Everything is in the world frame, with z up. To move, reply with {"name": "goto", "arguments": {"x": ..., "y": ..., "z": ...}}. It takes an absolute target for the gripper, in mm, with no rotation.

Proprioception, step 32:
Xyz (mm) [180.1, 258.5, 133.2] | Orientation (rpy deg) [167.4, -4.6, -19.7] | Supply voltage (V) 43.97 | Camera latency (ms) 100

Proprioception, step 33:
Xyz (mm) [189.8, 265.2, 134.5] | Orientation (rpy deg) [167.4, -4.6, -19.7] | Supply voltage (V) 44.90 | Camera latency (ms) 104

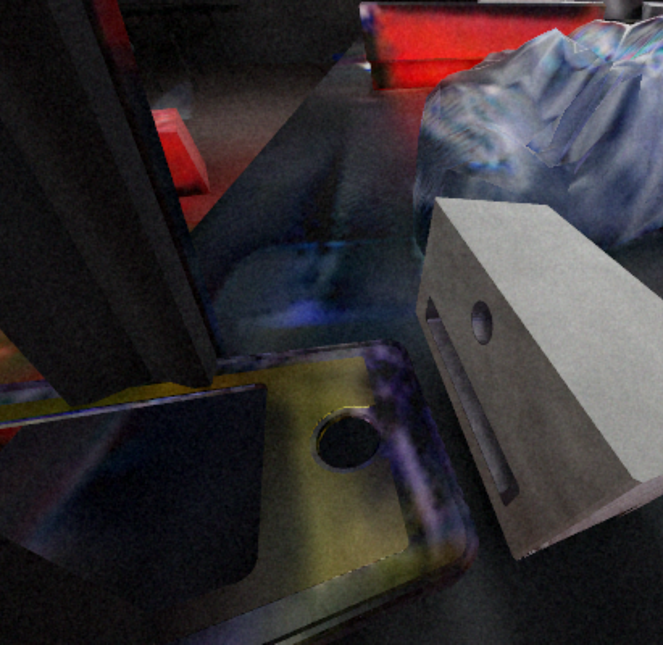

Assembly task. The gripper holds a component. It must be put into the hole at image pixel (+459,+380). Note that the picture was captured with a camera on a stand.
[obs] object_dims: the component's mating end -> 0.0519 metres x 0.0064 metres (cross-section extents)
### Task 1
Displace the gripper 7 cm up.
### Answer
{"name": "goto", "arguments": {"x": 189.8, "y": 265.2, "z": 204.5}}
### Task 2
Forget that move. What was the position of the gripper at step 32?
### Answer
[180.1, 258.5, 133.2]
